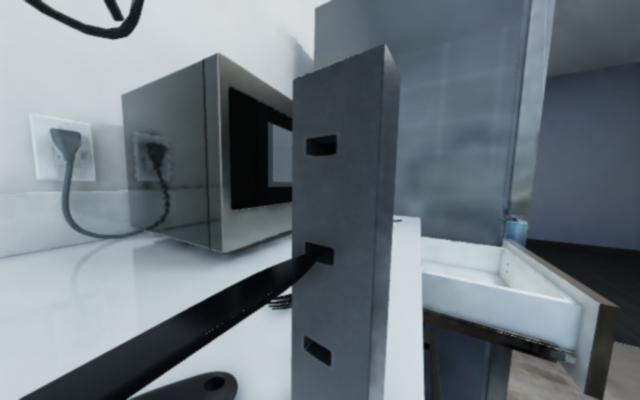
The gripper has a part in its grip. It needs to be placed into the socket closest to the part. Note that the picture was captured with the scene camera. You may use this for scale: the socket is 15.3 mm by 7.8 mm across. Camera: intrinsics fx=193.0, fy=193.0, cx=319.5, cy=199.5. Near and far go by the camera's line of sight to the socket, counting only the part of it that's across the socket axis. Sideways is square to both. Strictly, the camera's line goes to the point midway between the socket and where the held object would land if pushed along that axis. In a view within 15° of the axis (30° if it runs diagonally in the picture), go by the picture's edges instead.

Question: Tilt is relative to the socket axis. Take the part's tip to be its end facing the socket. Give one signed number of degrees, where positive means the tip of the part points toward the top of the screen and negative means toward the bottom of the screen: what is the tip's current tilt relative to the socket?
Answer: 3
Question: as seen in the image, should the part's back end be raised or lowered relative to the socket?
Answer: it should be raised.
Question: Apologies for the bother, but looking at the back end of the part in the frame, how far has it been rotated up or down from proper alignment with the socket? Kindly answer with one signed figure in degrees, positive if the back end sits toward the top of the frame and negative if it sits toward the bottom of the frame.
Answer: -3°
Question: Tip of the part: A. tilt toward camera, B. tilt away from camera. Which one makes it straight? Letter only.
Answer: A
